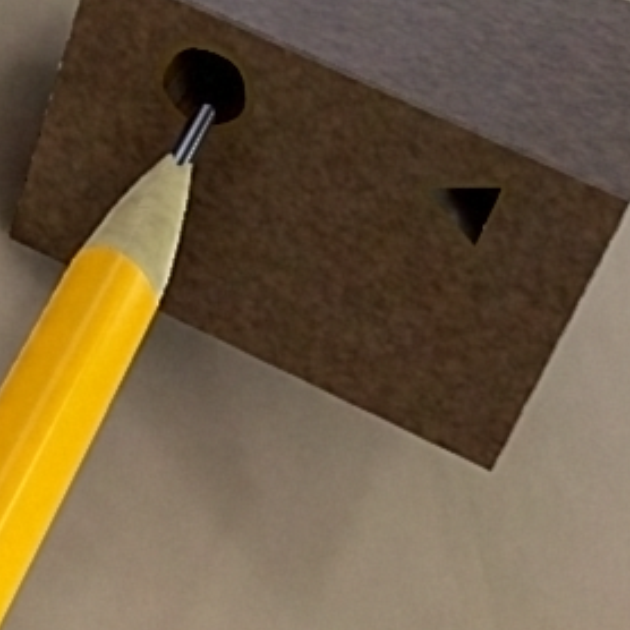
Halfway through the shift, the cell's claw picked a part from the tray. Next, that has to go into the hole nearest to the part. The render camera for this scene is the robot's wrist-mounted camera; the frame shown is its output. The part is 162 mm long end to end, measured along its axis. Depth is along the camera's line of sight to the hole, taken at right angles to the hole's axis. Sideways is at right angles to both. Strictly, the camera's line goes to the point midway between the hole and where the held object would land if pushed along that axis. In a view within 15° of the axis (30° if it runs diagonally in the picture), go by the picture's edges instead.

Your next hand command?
Swing the part's rear end 4 deg to the left, pivoting on its leading end. Shift the part 1 mm to the left and 1 mm nearer to the camera. Then guide it straight in.
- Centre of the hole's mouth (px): (204, 87)
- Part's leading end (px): (208, 106)
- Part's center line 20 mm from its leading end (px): (135, 244)
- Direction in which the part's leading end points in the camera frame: [0.36, -0.49, 0.80]
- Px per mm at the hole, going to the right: 12.1
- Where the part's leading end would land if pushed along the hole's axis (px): (209, 104)
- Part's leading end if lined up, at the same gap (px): (202, 89)
